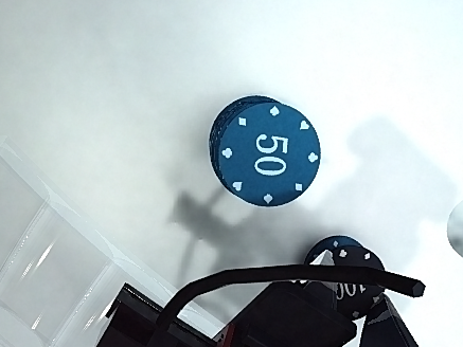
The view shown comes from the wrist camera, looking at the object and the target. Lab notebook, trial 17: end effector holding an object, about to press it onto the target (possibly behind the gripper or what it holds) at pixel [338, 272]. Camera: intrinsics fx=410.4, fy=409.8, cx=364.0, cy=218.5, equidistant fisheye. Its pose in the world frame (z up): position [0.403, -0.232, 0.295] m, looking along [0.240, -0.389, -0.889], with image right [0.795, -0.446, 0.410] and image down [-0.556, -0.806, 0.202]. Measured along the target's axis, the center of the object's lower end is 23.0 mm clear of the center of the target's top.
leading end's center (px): (347, 283)
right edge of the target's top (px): (371, 267)
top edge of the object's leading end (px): (346, 244)
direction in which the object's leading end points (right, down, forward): [-0.34, -0.16, 0.93]
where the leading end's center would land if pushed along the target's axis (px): (331, 268)
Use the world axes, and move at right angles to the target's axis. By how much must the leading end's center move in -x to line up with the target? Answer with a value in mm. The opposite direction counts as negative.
-2.3
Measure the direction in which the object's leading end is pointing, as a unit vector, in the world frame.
[0.04, -0.08, -1.00]
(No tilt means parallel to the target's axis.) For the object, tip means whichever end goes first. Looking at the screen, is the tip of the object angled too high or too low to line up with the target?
Too low
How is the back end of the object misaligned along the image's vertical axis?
Tilted up
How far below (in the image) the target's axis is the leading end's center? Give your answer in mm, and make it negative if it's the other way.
-2.8
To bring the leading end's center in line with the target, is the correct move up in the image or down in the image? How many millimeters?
down, 2.8 mm
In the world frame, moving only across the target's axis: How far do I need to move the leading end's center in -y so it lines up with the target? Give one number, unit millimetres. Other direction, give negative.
4.5
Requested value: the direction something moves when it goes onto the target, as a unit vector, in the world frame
[0.00, 0.00, -1.00]
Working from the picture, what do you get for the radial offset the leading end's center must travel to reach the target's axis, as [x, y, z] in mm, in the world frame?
[2.3, -4.5, 0.0]
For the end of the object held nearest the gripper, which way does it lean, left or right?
left
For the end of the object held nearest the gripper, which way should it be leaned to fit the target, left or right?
right
